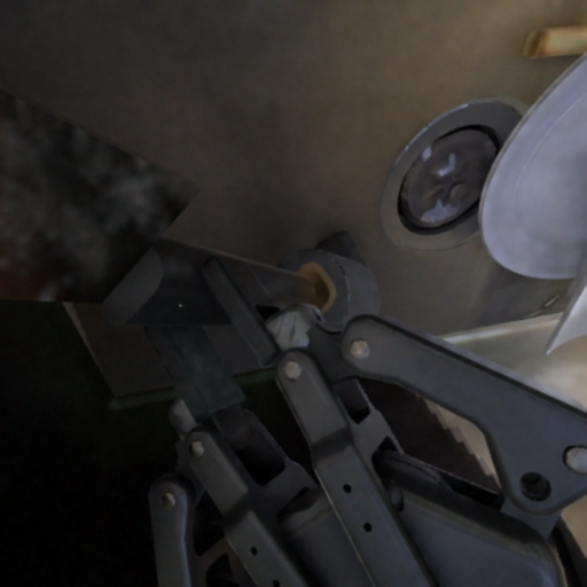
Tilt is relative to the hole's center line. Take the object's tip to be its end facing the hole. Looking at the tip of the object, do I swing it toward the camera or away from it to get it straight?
Toward

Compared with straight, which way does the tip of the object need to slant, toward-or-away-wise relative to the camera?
Toward the camera

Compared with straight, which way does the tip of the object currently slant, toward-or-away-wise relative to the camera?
Away from the camera

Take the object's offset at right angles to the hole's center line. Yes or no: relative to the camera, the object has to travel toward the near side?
Yes

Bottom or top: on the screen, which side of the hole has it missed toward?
bottom

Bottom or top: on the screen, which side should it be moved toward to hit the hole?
top

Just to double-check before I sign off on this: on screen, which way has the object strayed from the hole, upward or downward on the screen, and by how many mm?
Downward, 1.8 mm
